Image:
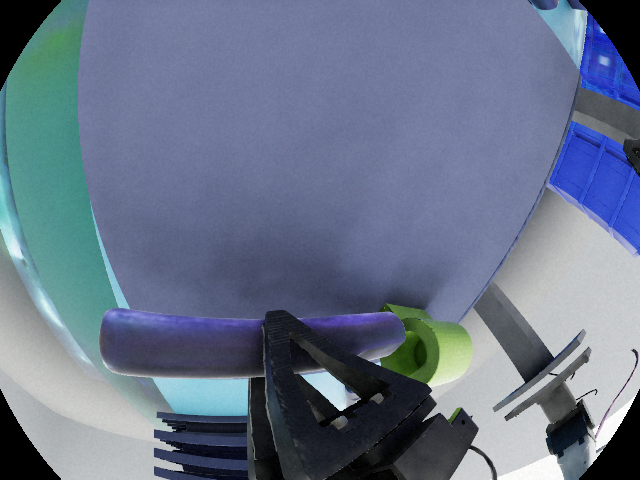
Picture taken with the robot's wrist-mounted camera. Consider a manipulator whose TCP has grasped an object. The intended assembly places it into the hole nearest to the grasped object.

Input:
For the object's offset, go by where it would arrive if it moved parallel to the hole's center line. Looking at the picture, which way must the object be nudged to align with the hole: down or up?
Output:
Down
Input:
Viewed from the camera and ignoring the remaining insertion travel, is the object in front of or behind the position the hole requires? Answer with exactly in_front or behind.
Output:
behind
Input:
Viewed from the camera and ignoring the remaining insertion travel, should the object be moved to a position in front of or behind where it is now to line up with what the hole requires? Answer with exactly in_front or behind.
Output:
in_front
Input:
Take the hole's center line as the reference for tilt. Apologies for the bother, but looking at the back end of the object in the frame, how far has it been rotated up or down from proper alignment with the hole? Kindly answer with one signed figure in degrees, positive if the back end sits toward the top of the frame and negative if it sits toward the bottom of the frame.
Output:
-10°
